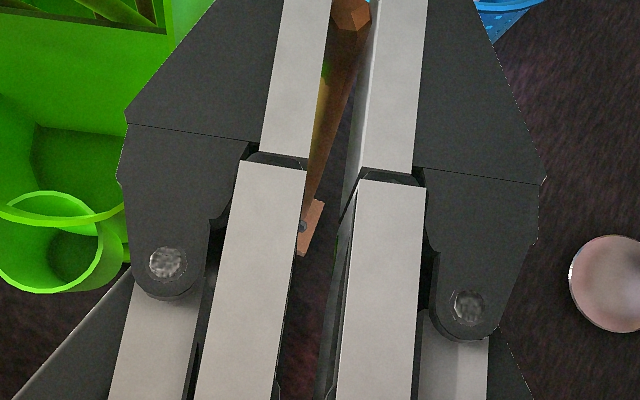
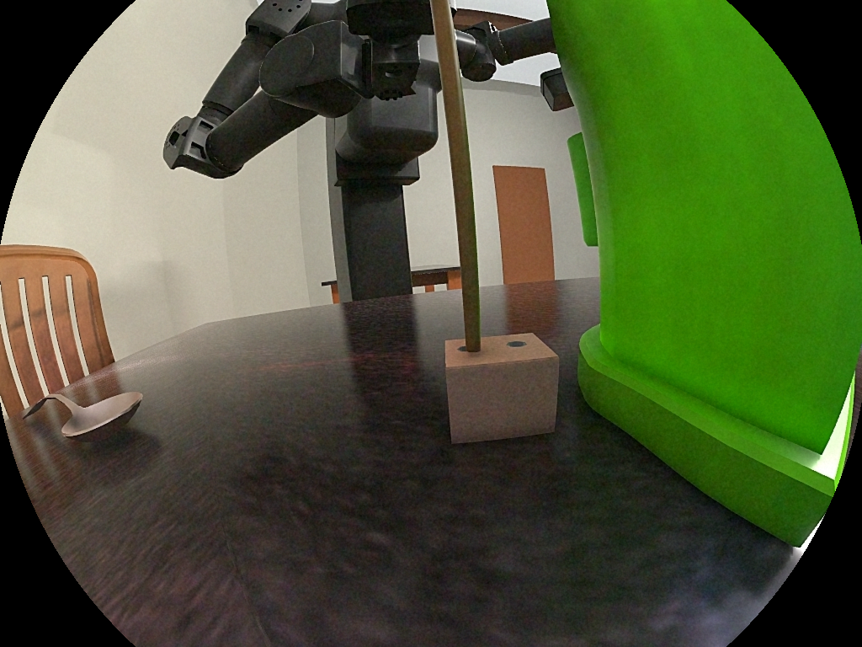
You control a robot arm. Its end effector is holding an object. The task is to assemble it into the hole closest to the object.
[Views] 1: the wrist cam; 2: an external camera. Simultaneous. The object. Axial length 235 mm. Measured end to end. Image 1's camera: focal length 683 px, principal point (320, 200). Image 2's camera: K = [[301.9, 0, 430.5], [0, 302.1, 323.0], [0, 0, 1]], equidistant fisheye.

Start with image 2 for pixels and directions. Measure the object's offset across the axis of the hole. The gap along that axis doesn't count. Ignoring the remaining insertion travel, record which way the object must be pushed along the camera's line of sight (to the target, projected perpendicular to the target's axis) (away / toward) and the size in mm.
Away, 5 mm
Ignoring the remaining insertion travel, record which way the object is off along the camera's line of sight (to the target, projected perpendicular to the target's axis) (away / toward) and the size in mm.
Toward, 5 mm
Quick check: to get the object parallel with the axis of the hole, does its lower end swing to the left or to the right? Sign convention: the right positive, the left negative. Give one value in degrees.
1
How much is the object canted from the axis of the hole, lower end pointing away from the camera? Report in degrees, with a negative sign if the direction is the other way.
0
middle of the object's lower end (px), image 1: (301, 215)
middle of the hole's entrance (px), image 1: (300, 226)
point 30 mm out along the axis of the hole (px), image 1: (303, 219)
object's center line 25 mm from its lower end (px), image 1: (303, 208)
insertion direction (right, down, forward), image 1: [-0.07, 0.14, 0.99]
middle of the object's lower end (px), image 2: (473, 350)
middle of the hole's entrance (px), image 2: (467, 348)
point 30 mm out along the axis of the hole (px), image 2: (460, 250)
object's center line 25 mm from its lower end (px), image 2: (469, 264)
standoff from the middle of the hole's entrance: 1 mm
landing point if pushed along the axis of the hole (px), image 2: (473, 352)
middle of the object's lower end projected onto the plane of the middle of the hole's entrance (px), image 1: (301, 215)
